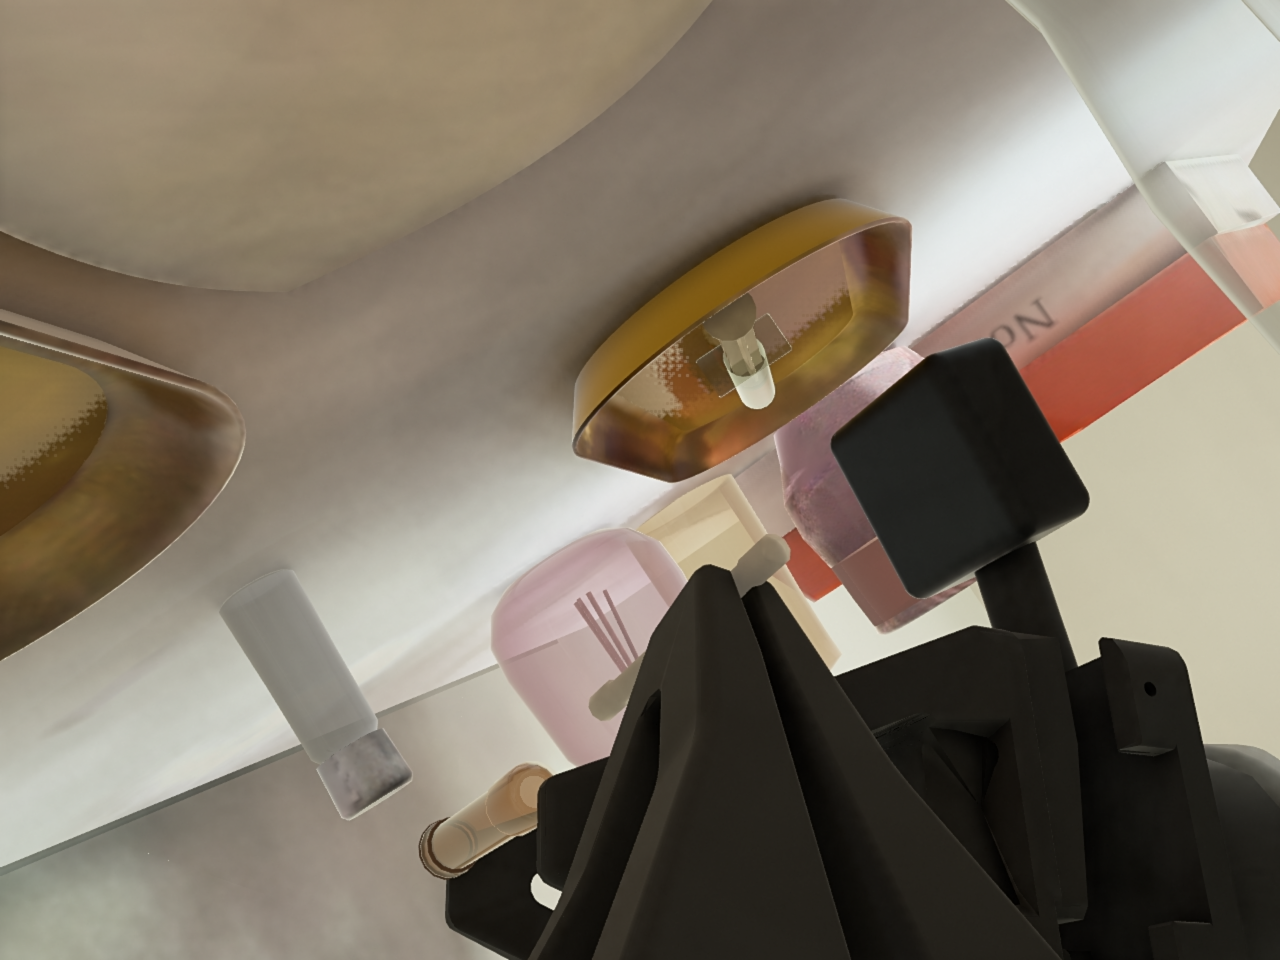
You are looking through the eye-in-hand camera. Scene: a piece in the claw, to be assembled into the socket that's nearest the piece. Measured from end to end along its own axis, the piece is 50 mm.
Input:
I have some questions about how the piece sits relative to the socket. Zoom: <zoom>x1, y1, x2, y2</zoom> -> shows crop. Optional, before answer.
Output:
<zoom>440, 650, 680, 890</zoom>
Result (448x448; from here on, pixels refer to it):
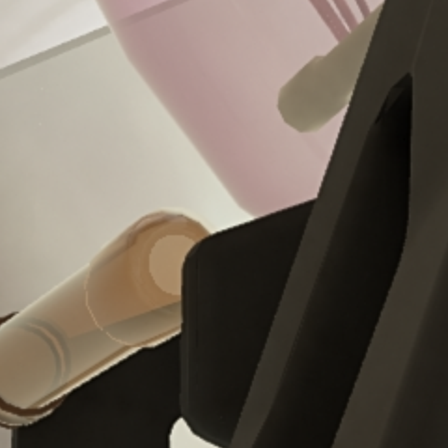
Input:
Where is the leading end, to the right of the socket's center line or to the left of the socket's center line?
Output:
Right
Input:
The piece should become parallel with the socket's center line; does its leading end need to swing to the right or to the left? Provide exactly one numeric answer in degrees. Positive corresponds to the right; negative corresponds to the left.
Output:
0
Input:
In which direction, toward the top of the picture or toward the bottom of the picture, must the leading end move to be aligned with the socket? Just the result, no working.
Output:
Down
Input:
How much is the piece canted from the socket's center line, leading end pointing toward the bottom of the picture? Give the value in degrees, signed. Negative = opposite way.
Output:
0
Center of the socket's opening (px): (176, 265)
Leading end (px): (303, 105)
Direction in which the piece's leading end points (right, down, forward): [-0.38, 0.46, 0.80]
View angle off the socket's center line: 24°
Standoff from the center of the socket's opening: 24.6 mm
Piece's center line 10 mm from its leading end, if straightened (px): (355, 58)
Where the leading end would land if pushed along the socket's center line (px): (192, 205)
